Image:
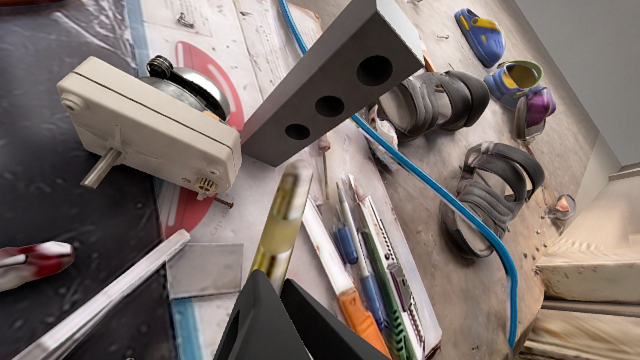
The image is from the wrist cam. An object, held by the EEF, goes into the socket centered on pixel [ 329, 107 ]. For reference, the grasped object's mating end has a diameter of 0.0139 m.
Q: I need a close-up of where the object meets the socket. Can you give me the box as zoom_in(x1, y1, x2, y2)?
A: zoom_in(220, 50, 470, 300)
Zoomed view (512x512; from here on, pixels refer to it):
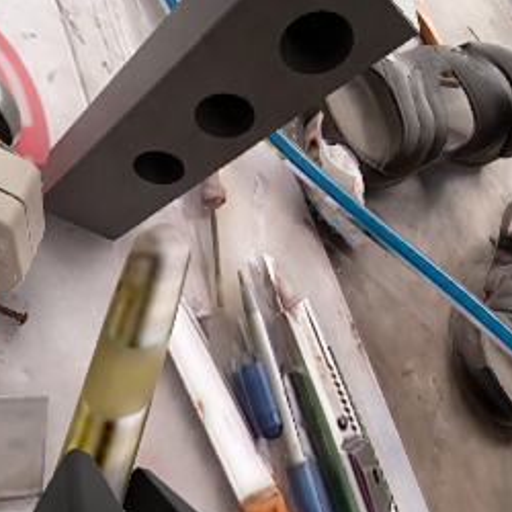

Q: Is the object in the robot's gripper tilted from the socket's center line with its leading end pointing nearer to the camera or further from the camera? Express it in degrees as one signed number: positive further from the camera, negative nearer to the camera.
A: -1.0

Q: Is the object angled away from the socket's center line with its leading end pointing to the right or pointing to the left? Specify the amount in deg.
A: Right, 8.8°

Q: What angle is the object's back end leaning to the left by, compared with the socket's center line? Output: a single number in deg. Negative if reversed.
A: +8.8

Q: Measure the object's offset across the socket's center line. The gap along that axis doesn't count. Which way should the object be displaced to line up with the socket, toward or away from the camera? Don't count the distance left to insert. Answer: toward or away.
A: toward

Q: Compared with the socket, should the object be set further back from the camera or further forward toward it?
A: Further forward

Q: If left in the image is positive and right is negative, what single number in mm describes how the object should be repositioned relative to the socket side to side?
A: -11.4 mm

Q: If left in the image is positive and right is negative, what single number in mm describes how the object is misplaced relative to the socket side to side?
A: +11.4 mm

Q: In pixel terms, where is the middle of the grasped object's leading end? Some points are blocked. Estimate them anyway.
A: (168, 229)

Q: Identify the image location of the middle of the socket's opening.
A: (224, 116)

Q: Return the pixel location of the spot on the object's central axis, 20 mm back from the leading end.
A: (144, 306)

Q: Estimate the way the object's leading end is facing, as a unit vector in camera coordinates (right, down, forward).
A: [0.22, -0.87, 0.44]

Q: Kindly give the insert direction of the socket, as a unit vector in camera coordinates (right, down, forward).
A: [0.07, -0.89, 0.46]

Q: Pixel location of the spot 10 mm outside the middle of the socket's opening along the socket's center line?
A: (222, 145)

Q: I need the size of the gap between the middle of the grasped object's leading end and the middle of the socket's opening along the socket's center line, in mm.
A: 34.8 mm

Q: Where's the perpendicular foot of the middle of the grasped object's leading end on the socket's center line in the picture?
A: (217, 228)

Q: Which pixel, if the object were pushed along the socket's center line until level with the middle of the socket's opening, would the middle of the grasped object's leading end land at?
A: (181, 120)

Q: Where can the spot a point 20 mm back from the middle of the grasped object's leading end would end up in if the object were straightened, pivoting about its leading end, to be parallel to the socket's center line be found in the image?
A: (158, 307)
